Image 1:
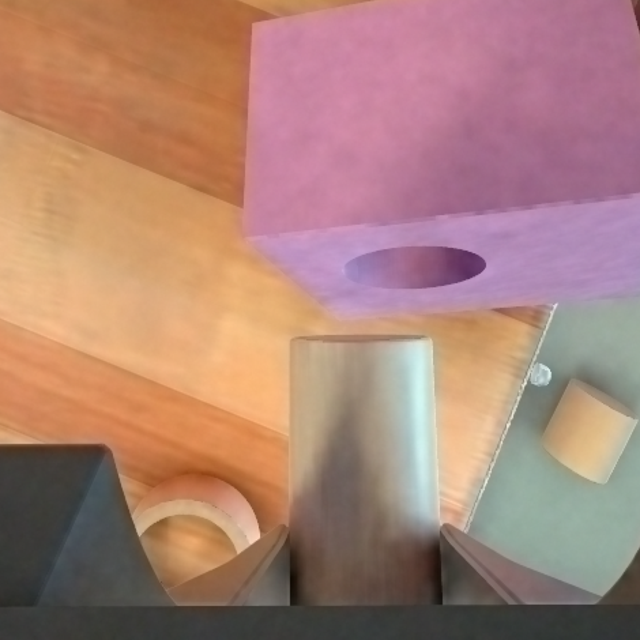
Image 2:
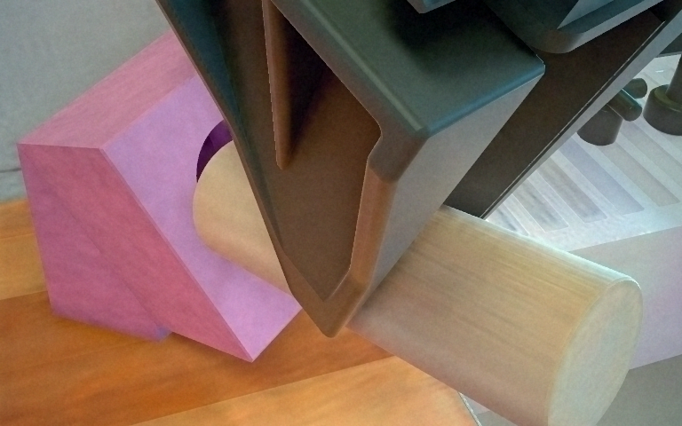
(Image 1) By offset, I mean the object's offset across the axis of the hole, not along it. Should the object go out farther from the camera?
Yes
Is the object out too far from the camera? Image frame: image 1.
No
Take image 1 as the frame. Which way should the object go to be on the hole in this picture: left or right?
right
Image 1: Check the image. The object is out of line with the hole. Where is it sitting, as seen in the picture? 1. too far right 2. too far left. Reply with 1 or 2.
2
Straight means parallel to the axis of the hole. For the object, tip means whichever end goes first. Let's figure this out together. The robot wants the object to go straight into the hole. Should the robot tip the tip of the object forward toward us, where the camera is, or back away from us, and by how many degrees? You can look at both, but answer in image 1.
Back away from us, 14 degrees.
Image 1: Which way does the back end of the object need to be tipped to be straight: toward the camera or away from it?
The back end needs to be tipped toward the camera.
